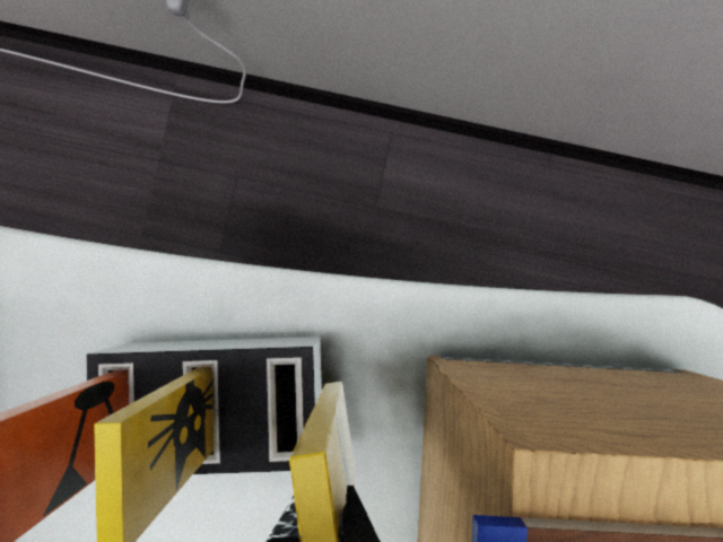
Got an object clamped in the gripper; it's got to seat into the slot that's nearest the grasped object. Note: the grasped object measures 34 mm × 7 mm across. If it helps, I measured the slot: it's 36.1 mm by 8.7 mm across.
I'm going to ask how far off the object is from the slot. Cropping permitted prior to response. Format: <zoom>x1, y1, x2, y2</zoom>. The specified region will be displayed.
<zoom>140, 212, 470, 542</zoom>
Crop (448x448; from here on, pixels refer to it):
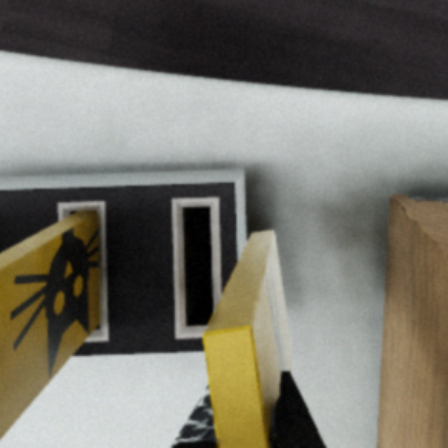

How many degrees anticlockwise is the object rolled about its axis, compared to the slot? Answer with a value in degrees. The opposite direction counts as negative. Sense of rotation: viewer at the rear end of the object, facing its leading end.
6.9

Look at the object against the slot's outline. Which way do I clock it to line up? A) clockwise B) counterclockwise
A

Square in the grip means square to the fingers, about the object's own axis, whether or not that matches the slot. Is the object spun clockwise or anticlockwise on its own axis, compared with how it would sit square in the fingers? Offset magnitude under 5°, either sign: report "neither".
anticlockwise

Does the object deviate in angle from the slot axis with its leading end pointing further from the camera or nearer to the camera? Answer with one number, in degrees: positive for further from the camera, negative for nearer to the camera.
4.6

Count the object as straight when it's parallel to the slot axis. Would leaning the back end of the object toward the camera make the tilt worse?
Yes
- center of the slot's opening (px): (197, 267)
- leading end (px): (271, 290)
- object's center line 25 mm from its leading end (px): (267, 315)
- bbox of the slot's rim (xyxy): [177, 203, 216, 332]
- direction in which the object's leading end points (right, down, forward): [-0.01, 0.10, 0.99]
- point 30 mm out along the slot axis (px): (177, 303)
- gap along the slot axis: 5.9 mm
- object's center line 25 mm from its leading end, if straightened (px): (266, 324)
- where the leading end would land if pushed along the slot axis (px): (271, 283)
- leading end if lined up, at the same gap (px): (193, 273)
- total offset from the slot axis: 22.8 mm
